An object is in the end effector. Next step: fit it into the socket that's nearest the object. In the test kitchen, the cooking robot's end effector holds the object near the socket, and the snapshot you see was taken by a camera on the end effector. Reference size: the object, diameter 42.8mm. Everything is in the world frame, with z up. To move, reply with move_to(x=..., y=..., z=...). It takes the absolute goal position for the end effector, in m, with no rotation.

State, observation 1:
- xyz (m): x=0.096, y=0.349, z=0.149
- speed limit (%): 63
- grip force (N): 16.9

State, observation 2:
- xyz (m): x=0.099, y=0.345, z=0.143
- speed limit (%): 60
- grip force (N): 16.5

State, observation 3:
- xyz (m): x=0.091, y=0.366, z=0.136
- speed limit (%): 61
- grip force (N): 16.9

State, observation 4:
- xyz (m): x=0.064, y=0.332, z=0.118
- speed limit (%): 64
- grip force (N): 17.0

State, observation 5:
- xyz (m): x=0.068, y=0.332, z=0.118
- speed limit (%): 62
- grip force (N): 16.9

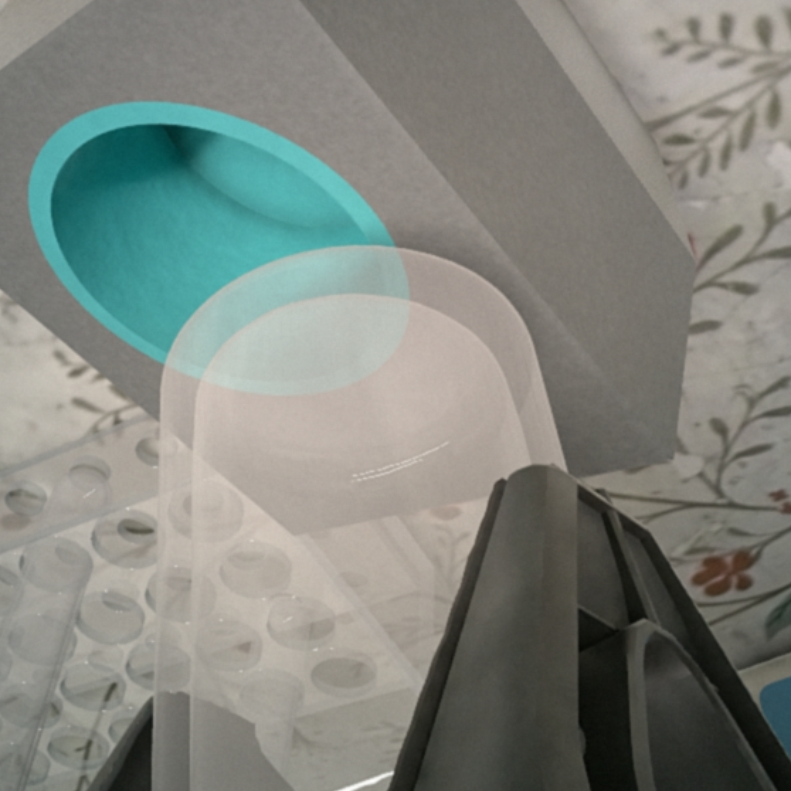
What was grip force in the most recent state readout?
16.9 N
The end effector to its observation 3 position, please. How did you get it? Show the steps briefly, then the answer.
Now at x=0.068, y=0.332, z=0.118
Move by x=0.023, y=0.034, z=0.018
x: 0.068 + 0.023 = 0.091
y: 0.332 + 0.034 = 0.366
z: 0.118 + 0.018 = 0.136
Answer: move_to(x=0.091, y=0.366, z=0.136)
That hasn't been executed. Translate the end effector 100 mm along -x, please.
move_to(x=-0.032, y=0.332, z=0.118)
